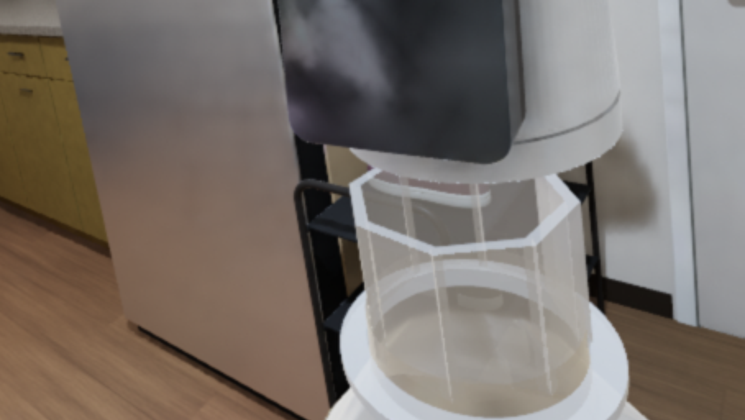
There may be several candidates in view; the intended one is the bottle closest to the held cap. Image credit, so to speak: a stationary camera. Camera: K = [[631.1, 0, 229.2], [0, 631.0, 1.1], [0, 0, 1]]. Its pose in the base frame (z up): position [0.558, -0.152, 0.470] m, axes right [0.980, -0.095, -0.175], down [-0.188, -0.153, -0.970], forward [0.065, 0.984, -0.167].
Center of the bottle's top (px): (454, 191)
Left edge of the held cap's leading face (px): (345, 131)
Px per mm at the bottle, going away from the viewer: 4.2
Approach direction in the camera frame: [0.17, 0.97, 0.17]
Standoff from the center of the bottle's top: 6.5 mm
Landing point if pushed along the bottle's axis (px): (479, 173)
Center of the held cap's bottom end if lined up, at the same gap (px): (448, 140)

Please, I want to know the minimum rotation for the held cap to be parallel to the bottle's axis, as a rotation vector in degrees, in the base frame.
[0, 1, 0]

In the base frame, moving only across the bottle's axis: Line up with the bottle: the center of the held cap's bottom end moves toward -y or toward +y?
-y

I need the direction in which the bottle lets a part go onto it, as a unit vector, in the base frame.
[0.00, 0.00, -1.00]

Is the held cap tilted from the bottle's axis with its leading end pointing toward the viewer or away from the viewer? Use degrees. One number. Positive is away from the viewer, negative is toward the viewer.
0

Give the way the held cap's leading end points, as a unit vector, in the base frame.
[0.01, 0.00, -1.00]

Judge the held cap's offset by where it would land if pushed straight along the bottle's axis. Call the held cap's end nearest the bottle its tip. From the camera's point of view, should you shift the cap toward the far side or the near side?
The near side

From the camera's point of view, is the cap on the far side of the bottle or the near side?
The far side
